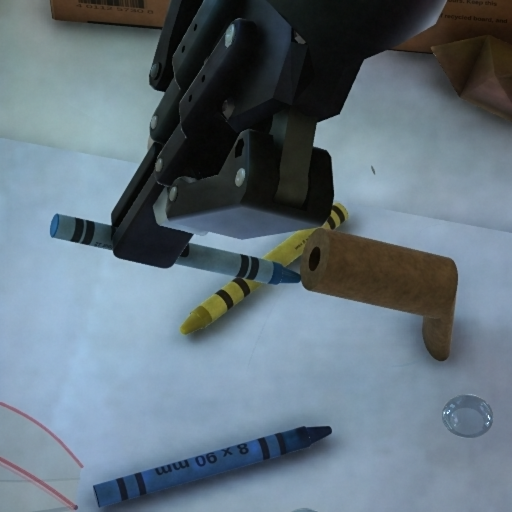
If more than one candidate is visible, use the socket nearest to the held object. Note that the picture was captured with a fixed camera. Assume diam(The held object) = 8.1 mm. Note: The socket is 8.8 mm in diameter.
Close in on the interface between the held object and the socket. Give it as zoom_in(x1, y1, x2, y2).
zoom_in(220, 210, 360, 350)
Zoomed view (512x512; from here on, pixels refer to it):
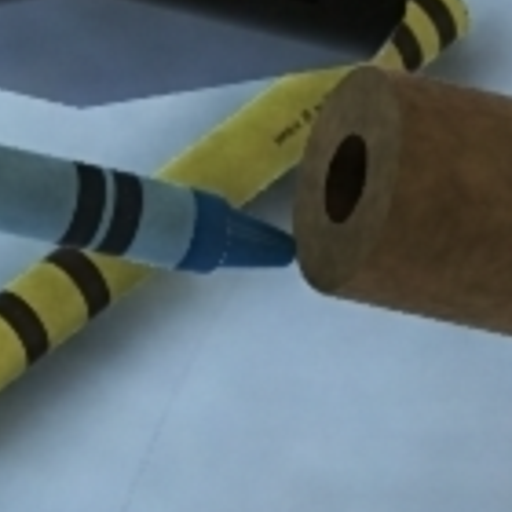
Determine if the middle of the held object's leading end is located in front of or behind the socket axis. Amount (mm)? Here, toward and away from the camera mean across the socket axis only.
Behind, 1.6 mm
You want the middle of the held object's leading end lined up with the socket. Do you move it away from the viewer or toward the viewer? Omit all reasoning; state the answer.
Toward
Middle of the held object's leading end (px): (294, 252)
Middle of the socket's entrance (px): (345, 178)
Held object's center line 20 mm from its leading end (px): (105, 211)
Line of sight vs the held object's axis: 65°
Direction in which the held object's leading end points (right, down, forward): [0.90, 0.20, 0.40]
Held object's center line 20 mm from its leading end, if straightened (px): (105, 210)
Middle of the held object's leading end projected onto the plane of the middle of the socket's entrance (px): (320, 258)
